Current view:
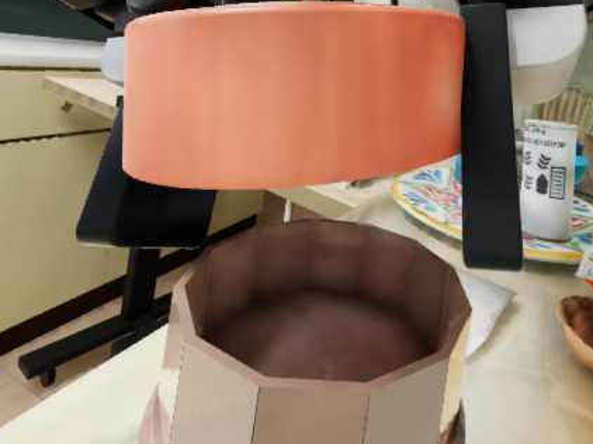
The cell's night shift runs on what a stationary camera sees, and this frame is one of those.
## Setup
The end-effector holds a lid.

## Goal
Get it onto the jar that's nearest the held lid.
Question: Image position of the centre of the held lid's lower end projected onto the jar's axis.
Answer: [350, 142]
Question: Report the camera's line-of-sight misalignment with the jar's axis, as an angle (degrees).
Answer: 61
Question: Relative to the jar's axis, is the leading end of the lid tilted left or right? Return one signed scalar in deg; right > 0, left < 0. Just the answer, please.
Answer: 10
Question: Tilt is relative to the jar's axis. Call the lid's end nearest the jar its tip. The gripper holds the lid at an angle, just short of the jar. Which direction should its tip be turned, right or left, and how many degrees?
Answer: Left, 10 degrees
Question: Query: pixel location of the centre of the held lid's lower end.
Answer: [316, 138]
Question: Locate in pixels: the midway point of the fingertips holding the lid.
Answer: [296, 278]
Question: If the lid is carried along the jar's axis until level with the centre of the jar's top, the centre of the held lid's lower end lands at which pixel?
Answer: [297, 273]
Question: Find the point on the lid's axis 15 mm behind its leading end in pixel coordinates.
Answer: [313, 53]
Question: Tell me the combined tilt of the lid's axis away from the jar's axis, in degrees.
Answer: 10
